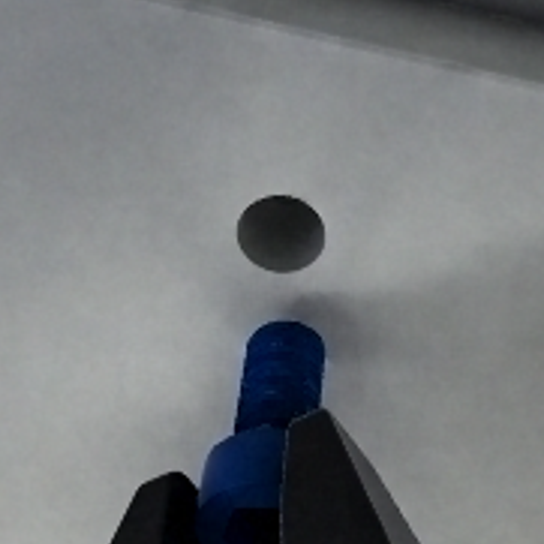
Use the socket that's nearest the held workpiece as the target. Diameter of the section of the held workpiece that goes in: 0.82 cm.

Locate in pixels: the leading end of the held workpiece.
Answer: [286, 348]

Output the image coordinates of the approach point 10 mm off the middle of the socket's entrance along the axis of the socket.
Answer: [270, 287]

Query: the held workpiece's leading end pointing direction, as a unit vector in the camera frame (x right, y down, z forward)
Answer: [0.12, -0.65, 0.75]

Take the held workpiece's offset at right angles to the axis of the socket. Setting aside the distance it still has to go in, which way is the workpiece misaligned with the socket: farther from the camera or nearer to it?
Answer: Farther

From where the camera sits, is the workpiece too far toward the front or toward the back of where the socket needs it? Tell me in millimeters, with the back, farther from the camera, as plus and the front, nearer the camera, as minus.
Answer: +11 mm

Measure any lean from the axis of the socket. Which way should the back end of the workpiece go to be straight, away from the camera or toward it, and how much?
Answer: Toward the camera, 3 degrees.

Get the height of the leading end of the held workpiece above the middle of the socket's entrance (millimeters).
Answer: 4

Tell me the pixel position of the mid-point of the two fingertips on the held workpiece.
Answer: [253, 480]

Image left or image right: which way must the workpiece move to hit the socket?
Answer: Image left

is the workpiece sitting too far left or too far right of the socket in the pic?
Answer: too far right

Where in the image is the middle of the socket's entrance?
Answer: [280, 235]

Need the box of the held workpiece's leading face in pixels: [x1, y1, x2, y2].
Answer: [247, 316, 325, 378]
